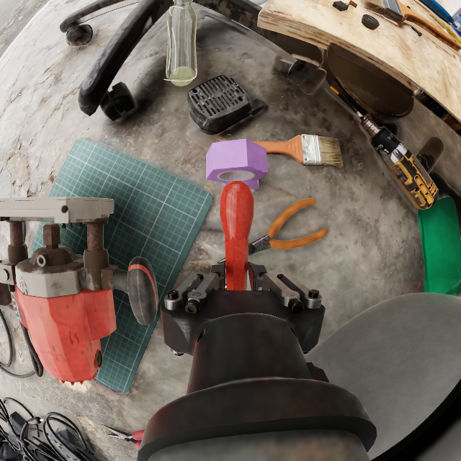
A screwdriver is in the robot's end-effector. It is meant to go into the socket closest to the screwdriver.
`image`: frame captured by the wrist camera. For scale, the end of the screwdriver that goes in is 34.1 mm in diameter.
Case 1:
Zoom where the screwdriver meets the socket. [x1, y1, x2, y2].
[140, 110, 360, 330]
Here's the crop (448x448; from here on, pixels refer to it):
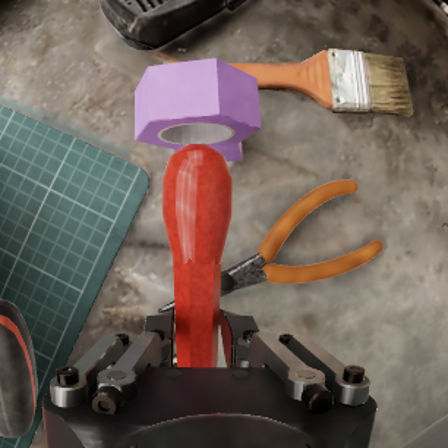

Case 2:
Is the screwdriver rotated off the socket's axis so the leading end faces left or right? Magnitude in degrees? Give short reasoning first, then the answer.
Leading end at [196, 147]
50 mm back along its center line: [197, 248]
If it were straight, that would be at [200, 248]
The difference has a component of 3.0 px left
At about 2.06 px/mm, that's 3.0 / 2.06 = 1.5 mm
Its rear end leans asin(1.5 / 50) = 2° that way, so its leading end points right
Final answer: Right, 2°

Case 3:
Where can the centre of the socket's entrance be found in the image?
[196, 134]

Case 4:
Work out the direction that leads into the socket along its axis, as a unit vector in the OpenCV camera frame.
[-0.03, -1.00, 0.05]

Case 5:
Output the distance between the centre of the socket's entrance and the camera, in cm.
26.2 cm

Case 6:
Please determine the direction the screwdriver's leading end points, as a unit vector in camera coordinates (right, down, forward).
[0.00, -1.00, 0.04]

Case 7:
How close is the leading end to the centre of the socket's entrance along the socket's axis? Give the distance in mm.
13.6 mm

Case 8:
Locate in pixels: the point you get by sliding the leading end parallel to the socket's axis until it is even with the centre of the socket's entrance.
[196, 121]
